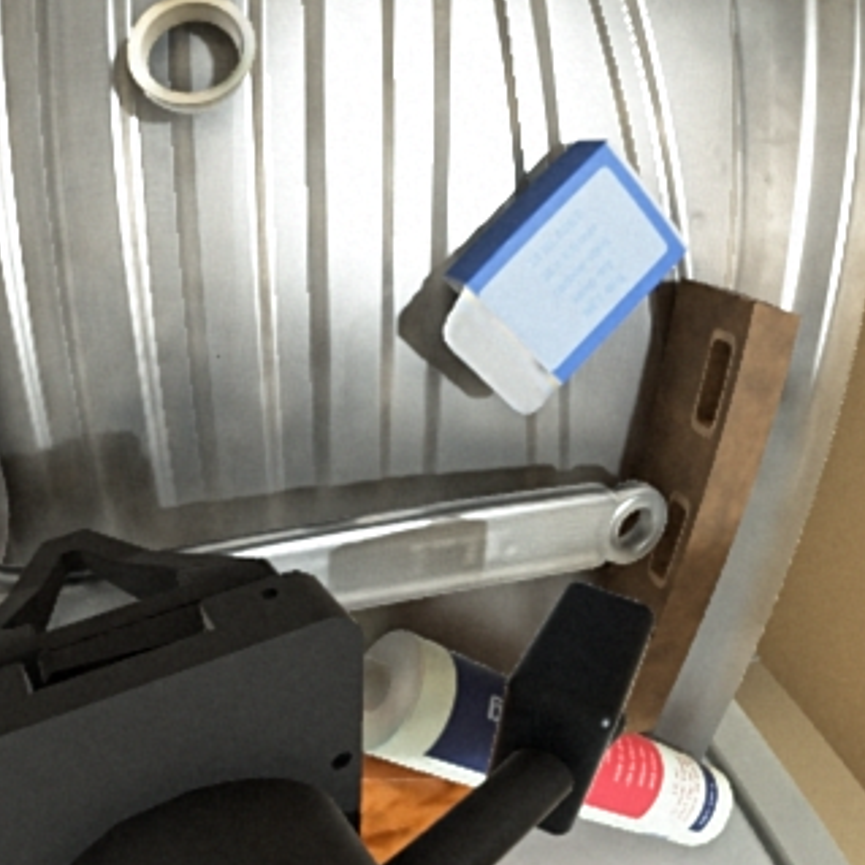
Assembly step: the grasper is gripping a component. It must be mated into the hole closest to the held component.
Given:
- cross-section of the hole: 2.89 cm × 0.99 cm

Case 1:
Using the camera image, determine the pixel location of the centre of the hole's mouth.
x=667, y=540

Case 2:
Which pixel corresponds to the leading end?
x=660, y=517

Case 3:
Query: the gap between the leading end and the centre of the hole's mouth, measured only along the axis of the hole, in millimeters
1.9 mm

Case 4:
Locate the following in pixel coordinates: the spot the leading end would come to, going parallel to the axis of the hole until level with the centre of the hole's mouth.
x=664, y=517

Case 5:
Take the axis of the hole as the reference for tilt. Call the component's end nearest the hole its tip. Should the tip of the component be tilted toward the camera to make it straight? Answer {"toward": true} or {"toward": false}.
{"toward": true}

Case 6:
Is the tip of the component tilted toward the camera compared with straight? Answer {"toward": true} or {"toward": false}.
{"toward": false}

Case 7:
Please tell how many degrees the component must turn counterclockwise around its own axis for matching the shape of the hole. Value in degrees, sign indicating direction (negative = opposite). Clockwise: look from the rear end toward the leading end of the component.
1

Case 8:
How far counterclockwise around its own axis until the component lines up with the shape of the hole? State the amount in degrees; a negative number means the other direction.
1

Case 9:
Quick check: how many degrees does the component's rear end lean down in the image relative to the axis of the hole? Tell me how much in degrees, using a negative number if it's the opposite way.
7

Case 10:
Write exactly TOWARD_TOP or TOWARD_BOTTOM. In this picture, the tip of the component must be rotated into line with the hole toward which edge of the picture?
TOWARD_BOTTOM

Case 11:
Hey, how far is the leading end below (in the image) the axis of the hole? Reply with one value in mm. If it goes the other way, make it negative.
-7.8

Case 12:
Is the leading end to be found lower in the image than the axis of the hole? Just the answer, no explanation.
No
